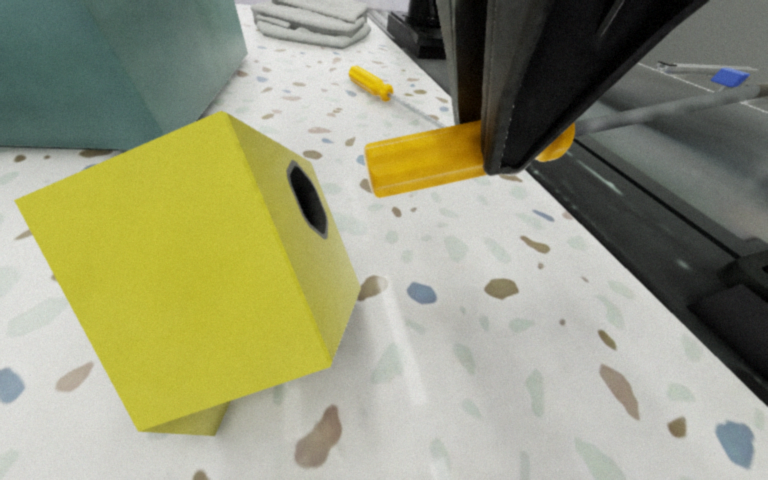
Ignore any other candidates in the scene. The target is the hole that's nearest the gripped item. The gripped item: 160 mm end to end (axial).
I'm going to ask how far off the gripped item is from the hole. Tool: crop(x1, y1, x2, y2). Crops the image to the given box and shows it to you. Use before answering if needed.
crop(220, 80, 470, 330)
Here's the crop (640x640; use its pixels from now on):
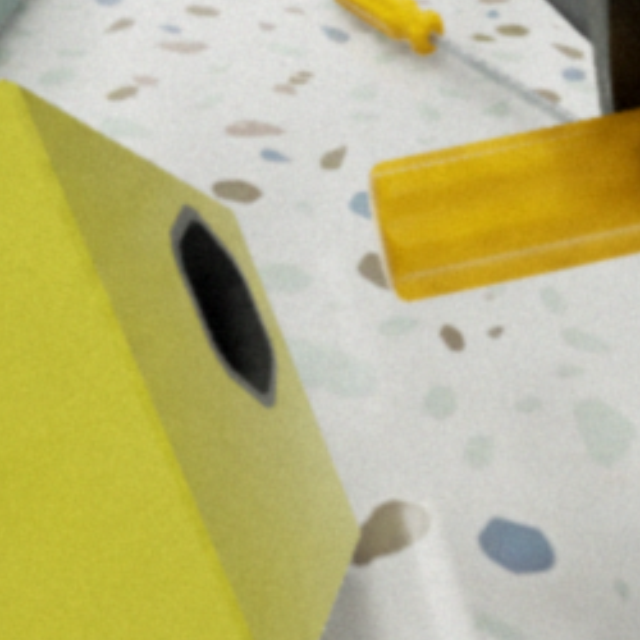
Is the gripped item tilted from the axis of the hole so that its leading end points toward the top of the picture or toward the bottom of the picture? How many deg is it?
9.3° up
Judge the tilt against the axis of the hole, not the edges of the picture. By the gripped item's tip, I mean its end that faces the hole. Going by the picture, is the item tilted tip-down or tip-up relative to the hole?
tip-up
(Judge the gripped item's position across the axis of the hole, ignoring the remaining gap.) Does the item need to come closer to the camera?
Yes.
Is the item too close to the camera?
No.
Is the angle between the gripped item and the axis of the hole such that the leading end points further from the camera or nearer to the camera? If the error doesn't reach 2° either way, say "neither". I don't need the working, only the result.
nearer
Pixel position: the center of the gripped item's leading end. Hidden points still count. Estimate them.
[377, 238]
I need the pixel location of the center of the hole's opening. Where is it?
[231, 308]
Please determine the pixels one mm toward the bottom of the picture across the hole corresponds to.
8.6
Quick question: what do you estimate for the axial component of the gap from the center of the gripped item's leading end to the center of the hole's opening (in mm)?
19.2
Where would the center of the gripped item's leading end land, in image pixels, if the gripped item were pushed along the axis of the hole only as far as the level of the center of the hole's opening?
[241, 291]
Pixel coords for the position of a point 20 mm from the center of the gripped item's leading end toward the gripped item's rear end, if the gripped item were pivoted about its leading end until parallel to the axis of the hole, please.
[524, 180]
